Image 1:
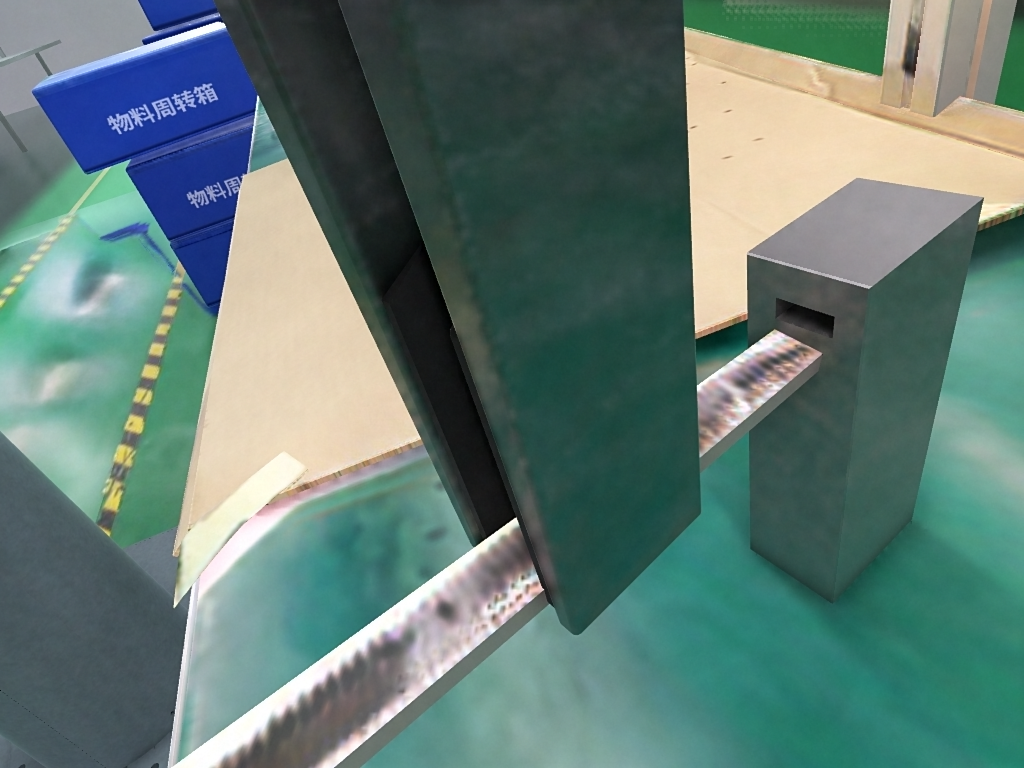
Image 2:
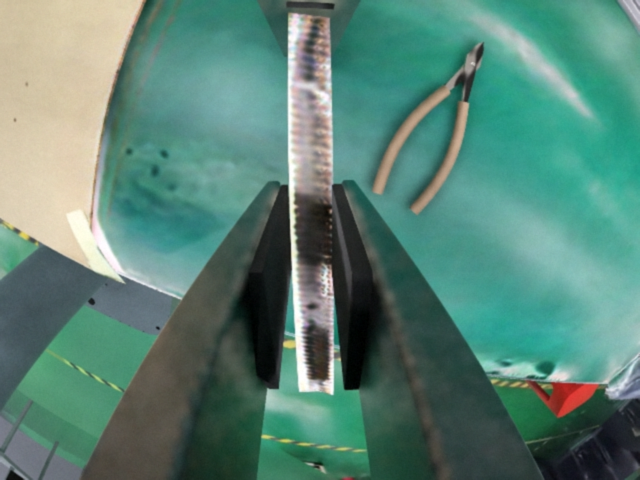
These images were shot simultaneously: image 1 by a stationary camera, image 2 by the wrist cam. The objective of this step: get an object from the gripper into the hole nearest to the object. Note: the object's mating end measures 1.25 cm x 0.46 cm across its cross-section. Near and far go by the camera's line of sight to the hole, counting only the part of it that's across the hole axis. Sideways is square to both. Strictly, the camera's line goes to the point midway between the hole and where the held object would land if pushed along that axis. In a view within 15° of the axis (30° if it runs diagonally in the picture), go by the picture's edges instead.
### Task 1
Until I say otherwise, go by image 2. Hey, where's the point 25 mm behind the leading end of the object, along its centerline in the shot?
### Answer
[308, 92]

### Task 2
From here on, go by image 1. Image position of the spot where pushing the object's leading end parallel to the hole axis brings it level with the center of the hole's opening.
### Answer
[800, 346]

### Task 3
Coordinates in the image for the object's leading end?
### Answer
[798, 348]

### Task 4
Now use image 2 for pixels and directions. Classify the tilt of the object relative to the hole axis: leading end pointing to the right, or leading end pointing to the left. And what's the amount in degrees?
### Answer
left, 3 degrees

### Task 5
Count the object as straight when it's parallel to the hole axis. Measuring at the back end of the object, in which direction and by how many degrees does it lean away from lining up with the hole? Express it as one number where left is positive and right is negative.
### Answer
-3°

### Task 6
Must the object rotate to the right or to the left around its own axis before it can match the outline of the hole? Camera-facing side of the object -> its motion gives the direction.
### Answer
left

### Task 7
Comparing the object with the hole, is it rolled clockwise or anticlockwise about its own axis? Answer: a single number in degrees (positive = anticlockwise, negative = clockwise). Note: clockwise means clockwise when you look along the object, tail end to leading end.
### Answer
-5

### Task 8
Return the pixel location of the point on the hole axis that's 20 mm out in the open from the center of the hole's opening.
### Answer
[305, 71]

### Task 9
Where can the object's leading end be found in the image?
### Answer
[308, 15]

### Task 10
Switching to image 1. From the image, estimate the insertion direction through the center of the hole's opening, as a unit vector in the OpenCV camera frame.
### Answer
[0.78, -0.51, 0.36]

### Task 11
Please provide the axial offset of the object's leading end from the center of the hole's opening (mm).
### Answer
0.9 mm

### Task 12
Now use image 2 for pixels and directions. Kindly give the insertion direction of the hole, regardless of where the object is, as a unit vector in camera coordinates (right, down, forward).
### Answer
[0.06, -0.90, -0.42]

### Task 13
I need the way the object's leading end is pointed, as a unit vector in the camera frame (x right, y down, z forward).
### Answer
[0.00, -0.94, -0.34]

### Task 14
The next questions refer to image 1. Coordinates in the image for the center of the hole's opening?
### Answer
[803, 317]

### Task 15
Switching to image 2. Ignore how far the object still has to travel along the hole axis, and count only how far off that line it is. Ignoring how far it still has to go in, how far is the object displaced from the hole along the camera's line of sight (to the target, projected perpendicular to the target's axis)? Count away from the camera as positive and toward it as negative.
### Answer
+7.5 mm

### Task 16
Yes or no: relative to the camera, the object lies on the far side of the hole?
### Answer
Yes

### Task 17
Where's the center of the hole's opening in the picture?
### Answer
[309, 5]

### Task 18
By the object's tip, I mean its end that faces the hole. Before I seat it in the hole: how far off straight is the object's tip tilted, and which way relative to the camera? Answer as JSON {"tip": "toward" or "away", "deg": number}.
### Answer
{"tip": "away", "deg": 6}

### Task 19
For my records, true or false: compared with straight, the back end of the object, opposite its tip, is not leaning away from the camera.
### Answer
True

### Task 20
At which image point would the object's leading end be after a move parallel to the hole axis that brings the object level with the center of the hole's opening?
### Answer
[308, 12]

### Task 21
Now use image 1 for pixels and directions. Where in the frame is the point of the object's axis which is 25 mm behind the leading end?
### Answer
[727, 402]

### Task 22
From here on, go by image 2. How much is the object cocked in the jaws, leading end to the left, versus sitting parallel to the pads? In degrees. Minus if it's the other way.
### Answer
0

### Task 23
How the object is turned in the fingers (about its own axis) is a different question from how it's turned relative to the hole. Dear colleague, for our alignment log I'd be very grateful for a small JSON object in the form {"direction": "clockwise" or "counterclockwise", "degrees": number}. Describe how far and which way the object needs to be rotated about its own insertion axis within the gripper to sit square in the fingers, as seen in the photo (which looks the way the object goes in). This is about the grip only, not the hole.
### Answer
{"direction": "counterclockwise", "degrees": 6}

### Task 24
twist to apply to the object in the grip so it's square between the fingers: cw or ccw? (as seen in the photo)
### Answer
ccw

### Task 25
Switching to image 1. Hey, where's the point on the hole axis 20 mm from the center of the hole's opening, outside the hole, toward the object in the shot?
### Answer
[741, 365]

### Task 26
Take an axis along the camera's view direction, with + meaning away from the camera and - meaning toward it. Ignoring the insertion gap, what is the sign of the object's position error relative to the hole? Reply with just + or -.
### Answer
+

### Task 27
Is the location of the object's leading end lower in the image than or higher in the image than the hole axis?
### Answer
lower
